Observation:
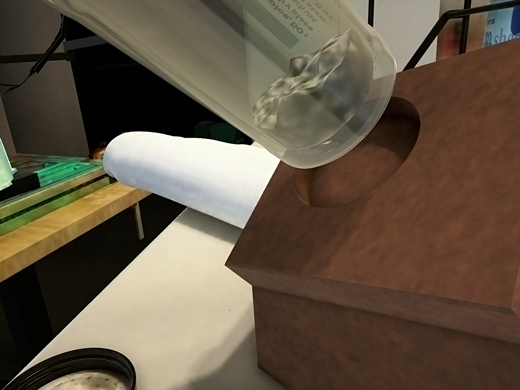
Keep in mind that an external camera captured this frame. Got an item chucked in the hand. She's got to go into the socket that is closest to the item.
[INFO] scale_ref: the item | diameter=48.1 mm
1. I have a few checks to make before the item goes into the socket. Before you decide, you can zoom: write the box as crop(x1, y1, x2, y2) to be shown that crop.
crop(190, 0, 510, 320)
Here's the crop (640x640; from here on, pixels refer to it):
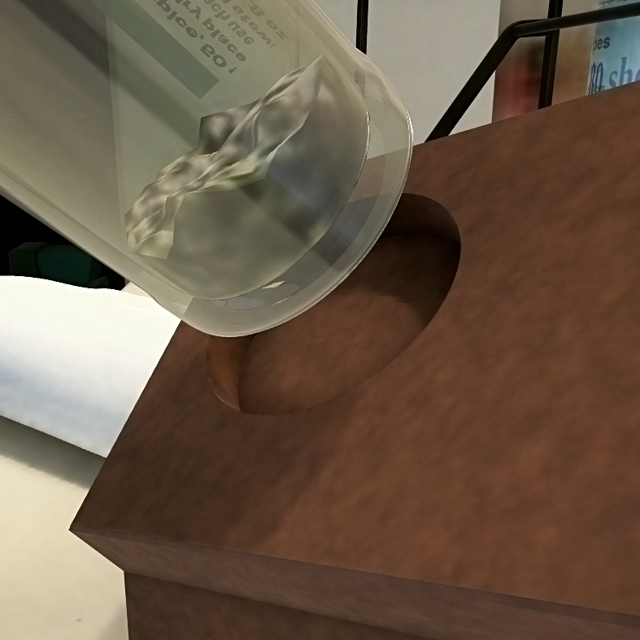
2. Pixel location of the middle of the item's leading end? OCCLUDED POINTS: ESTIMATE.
(283, 208)
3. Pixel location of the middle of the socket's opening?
(321, 298)
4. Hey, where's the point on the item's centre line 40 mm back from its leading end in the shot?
(99, 50)
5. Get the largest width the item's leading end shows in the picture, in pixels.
309 px
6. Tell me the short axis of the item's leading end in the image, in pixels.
173 px
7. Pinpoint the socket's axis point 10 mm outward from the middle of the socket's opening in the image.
(290, 260)
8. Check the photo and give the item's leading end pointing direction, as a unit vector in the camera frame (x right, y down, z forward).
[0.72, 0.41, 0.57]
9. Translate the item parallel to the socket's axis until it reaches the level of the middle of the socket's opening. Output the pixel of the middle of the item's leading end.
(340, 282)
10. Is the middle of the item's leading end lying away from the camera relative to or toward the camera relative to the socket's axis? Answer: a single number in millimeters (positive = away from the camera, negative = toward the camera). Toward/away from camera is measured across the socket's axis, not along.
0
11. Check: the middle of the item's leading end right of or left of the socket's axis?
right
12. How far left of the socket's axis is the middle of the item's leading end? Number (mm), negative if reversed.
-4
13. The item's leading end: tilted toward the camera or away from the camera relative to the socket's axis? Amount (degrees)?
away, 8°
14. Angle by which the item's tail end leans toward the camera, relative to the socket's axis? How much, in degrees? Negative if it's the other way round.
8
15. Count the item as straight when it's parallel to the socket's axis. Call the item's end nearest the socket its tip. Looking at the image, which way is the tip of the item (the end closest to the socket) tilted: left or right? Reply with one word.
right
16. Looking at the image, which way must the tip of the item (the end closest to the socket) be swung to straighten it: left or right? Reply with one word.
left
